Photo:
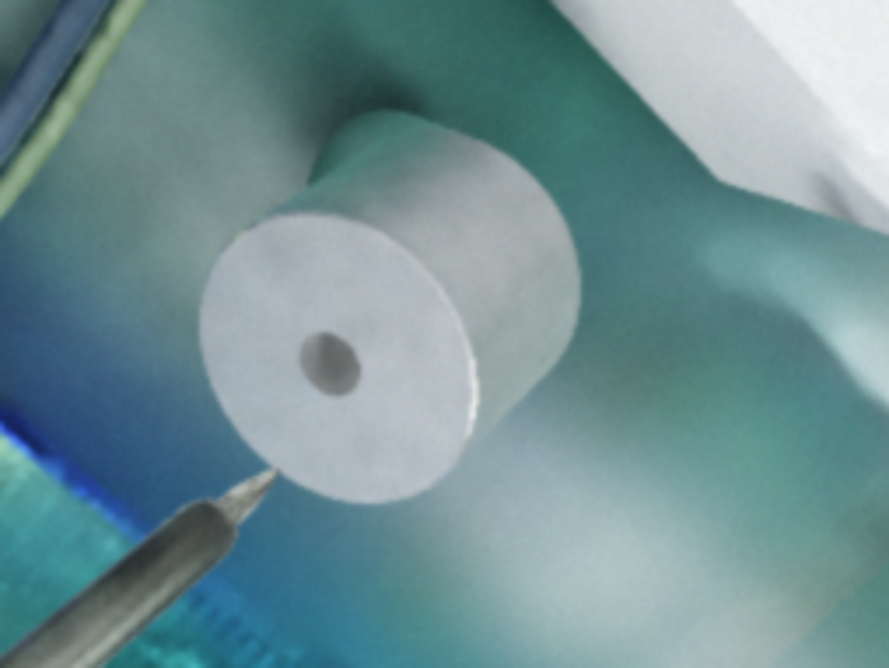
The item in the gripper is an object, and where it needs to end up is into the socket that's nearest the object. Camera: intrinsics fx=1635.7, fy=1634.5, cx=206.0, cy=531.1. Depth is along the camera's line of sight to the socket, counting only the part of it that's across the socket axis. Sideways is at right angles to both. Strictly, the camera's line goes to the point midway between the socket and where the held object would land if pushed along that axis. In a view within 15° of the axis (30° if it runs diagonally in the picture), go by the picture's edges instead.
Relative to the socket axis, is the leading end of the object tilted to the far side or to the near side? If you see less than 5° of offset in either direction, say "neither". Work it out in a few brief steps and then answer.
If it were straight, the object would be seen about 43° from end-on
It's seen about 45° from end-on
Its rear end leans 45 - 43 = 2° to the far side, so its leading end points to the near side
Answer: neither
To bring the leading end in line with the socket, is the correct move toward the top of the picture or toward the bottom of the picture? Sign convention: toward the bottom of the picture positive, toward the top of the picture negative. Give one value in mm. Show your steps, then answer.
Leading end at (277, 470), socket at (329, 364)
Gap along the axis ≈ 20.3 mm
Pushed straight in, it lands at (350, 407)
Its miss has a component of 45.6 px toward the bottom of the picture
Scale that way ≈ 6.93 px/mm
Offset = 45.6 / 6.93 = 6.6 mm
Answer: -6.6
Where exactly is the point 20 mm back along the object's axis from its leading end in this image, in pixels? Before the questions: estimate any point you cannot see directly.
(192, 541)
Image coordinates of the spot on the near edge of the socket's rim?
(350, 346)
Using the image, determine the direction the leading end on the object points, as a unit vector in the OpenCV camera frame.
[0.57, -0.48, 0.67]
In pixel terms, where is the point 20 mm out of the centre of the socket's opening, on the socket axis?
(256, 424)
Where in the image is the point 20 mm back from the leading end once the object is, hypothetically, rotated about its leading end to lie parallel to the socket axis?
(196, 540)
